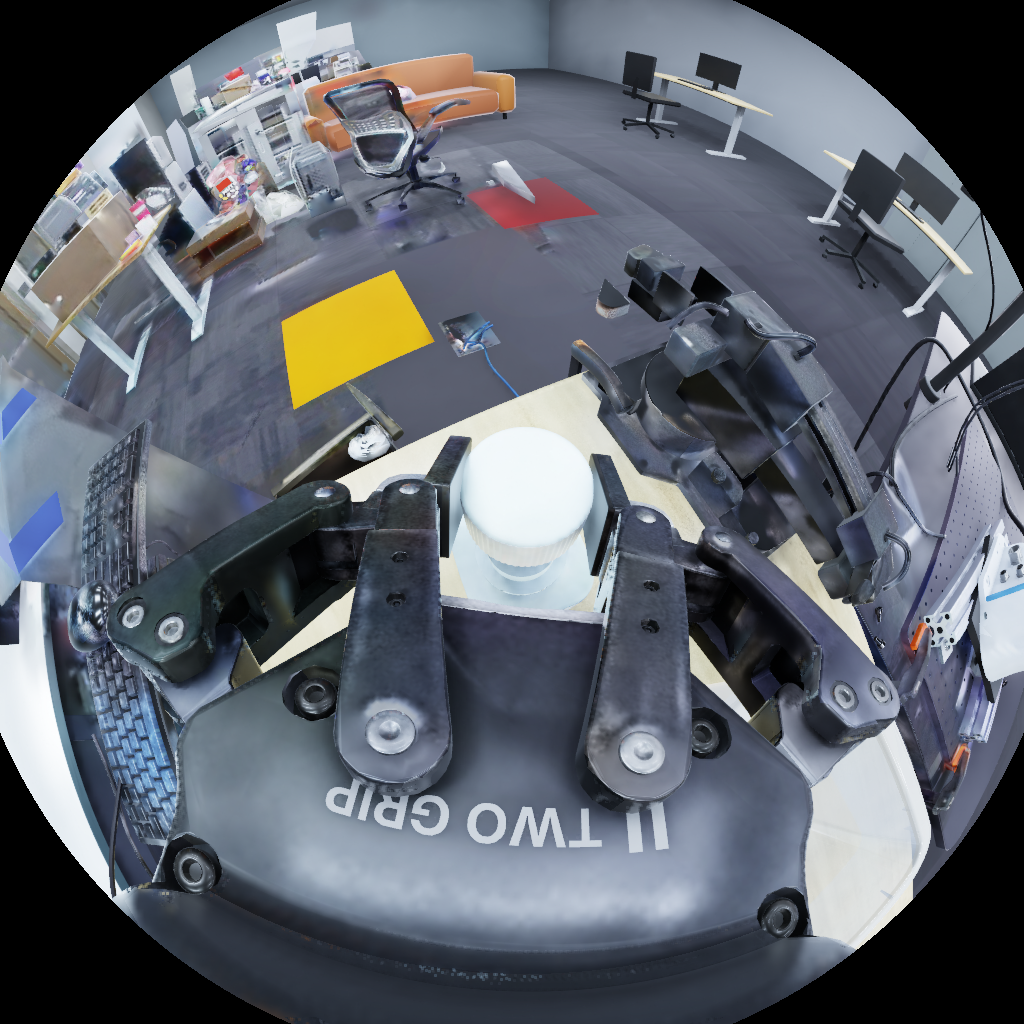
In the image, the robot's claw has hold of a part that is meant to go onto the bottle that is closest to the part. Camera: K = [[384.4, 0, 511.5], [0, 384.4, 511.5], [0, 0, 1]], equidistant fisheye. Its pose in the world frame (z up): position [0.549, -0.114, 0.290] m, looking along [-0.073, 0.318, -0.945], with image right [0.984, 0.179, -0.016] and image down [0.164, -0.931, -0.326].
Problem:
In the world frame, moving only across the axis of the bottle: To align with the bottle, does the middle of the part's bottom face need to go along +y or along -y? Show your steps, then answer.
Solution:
Move right ≈ -0.5 mm, along [0.99, 0.14, 0.00]
Move to the far side ≈ -5.8 mm, along [-0.14, 0.99, 0.00]
y: -0.5 × 0.14 + -5.8 × 0.99 = -5.8 mm
Final answer: -y
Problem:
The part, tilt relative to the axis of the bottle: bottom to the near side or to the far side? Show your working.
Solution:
Bottom at x=524, y=508
20 mm back along its center line: x=527, y=481
If it were straight, that would be at x=525, y=485
The difference has a component of 4.1 px to the far side
At about 3.18 px/mm, that's 4.1 / 3.18 = 1.3 mm
Its back end leans asin(1.3 / 20) = 4° that way, so its bottom points to the near side
Final answer: Near side
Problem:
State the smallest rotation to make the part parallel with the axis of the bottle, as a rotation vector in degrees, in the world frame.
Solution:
[4, -1, 0]
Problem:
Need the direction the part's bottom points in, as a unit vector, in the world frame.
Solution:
[-0.02, -0.07, -1.00]
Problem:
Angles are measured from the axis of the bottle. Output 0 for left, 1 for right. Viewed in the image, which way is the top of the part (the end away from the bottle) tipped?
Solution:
1
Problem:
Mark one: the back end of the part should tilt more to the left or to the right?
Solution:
left
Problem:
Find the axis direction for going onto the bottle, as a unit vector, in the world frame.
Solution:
[0.00, 0.00, -1.00]
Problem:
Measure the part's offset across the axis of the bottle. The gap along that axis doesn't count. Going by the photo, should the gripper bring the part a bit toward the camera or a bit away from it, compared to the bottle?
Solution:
A bit toward the camera, 5.8 mm.
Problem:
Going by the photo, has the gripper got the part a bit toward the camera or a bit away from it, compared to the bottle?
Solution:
A bit away from the camera, 5.8 mm.
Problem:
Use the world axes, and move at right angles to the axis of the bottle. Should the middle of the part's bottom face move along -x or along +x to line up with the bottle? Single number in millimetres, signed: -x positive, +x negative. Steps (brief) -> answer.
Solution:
Move right ≈ -0.5 mm, along [0.99, 0.14, 0.00]
Move to the far side ≈ -5.8 mm, along [-0.14, 0.99, 0.00]
x: -0.5 × 0.99 + -5.8 × -0.14 = 0.3 mm
Final answer: -0.3
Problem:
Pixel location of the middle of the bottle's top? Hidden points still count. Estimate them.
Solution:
x=521, y=540
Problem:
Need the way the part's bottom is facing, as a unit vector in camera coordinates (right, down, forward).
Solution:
[-0.02, 0.38, 0.92]
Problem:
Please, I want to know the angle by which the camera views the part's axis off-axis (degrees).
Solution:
23
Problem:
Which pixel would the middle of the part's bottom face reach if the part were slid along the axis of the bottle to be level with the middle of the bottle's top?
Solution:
x=523, y=526
